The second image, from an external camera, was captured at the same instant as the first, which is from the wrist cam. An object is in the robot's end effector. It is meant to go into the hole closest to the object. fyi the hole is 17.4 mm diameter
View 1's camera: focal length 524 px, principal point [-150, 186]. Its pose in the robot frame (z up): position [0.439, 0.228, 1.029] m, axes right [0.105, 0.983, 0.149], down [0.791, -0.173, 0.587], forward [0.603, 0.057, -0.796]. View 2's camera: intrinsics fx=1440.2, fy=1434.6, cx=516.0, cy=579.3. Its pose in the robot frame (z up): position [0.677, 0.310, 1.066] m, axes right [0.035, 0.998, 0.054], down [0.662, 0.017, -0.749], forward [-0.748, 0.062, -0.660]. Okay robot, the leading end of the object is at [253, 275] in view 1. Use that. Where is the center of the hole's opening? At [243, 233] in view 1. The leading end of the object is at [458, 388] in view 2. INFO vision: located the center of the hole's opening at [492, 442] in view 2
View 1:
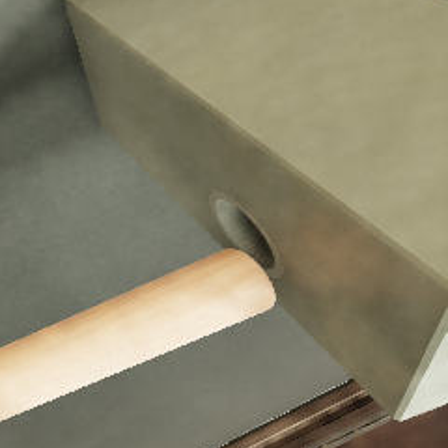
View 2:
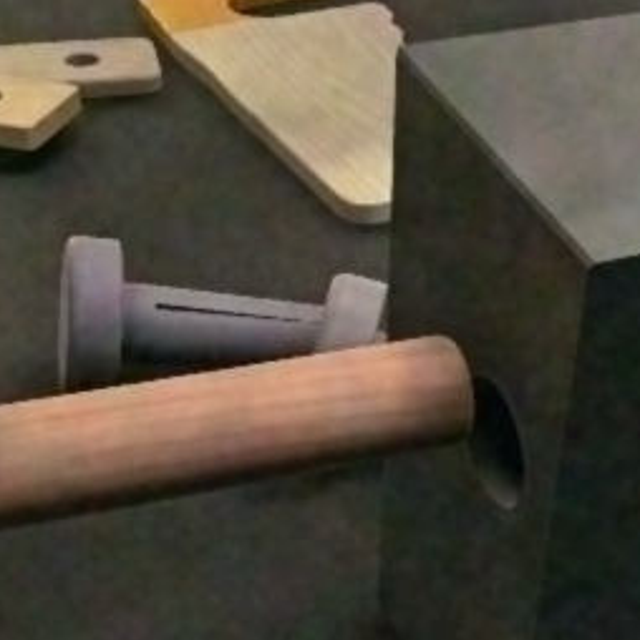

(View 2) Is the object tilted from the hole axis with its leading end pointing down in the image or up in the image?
Down
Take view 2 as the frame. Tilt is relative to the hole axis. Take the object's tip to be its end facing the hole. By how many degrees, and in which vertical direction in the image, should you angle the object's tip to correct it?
3° up
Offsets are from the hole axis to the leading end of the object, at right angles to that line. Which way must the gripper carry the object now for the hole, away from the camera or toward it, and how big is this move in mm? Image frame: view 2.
Away from the camera, 6 mm.
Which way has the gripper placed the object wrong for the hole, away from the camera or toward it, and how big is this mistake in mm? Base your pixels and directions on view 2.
Toward the camera, 6 mm.
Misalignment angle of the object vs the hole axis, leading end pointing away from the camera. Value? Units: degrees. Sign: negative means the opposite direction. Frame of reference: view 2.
-3
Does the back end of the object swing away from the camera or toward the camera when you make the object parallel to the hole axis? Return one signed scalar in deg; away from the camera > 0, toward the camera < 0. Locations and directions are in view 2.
-3
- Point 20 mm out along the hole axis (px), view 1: [155, 275]
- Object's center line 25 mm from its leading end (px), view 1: [137, 324]
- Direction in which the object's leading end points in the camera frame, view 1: [0.88, -0.45, -0.15]
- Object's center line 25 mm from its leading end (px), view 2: [260, 423]
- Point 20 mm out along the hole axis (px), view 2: [347, 479]
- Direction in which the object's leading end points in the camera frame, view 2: [0.92, -0.21, 0.33]
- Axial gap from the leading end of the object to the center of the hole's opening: 5 mm
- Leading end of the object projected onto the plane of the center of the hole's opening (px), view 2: [495, 379]
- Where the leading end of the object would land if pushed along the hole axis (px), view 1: [278, 264]
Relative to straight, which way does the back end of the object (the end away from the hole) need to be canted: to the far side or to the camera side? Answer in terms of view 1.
Far side
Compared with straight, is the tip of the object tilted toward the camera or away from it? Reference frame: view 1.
The tip is tilted 4° away from the camera.
